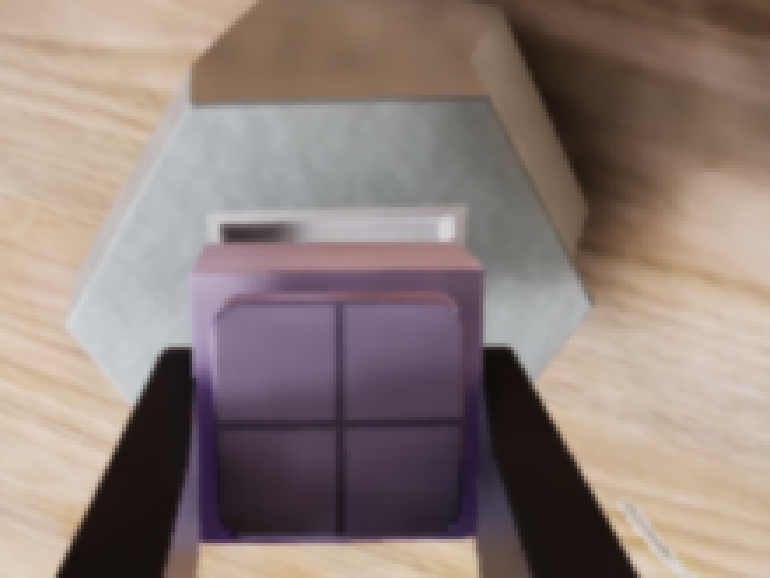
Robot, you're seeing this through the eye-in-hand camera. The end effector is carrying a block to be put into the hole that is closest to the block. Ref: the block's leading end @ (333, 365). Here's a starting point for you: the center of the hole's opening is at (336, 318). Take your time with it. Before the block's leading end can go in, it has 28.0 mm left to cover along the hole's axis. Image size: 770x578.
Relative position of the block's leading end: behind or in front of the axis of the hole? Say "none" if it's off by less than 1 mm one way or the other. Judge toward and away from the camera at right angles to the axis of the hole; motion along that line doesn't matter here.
in front
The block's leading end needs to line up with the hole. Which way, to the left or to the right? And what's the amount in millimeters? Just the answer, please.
right, 1.6 mm
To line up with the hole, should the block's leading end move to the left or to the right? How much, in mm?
right, 1.6 mm
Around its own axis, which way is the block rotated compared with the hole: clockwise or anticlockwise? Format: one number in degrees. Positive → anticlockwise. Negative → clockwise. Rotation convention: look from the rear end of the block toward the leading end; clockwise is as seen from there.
0
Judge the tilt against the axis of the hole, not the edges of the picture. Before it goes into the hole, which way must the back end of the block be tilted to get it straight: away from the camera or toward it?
The back end must be tilted 21° away from the camera.
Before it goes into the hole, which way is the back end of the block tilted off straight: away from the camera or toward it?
The back end is tilted 21° toward the camera.
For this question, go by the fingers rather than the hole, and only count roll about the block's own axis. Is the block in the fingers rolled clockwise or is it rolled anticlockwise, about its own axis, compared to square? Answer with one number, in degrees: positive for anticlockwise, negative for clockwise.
0
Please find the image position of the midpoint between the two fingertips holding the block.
(323, 367)
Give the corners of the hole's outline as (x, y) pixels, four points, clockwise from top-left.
(220, 223), (454, 216), (439, 401), (228, 411)
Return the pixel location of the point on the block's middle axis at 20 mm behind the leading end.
(339, 414)
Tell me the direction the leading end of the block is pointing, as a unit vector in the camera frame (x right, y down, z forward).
[-0.05, -0.18, 0.98]
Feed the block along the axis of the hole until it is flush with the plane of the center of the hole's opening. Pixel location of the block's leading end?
(314, 253)
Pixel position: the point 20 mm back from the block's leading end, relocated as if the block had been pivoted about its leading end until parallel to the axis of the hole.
(350, 470)
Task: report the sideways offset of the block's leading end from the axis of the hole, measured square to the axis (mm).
12.2 mm
